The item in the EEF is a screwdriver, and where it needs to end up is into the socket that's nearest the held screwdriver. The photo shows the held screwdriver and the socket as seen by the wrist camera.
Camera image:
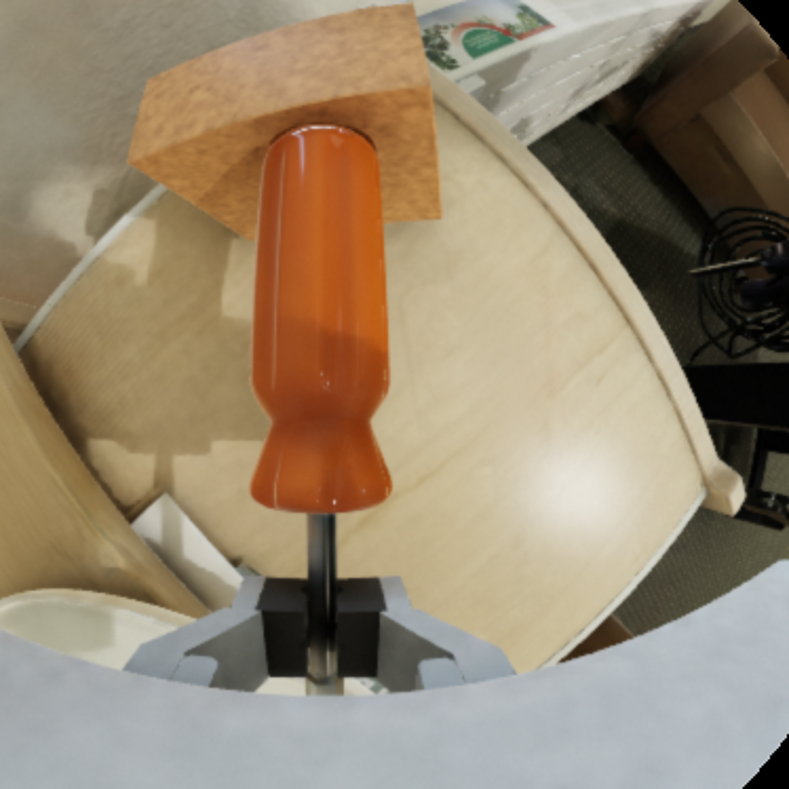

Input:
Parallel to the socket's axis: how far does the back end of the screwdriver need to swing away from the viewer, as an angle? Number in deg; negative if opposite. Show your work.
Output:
If it were straight, the screwdriver would be seen about 56° from end-on
It's seen about 48° from end-on
Its back end leans 56 - 48 = 8° toward the viewer, so its leading end points away from the viewer
Answer: 8
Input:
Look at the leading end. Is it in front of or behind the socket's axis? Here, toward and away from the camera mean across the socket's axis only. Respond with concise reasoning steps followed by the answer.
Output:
Leading end at [321, 155], socket at [320, 155]
Gap along the axis ≈ 4.2 mm
Pushed straight in, it lands at [321, 143]
Its miss has a component of 12.2 px toward the viewer
Scale that way ≈ 1.92 px/mm
Offset = 12.2 / 1.92 = 6.4 mm
Answer: In front
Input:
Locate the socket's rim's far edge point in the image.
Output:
[320, 182]
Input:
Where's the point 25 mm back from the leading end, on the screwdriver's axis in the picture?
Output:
[320, 231]
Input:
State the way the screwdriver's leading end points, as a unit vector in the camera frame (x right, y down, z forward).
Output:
[-0.01, -0.99, 0.11]
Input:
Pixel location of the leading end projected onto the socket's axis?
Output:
[320, 167]
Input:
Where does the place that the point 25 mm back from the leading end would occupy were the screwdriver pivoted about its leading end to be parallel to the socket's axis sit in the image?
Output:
[321, 237]
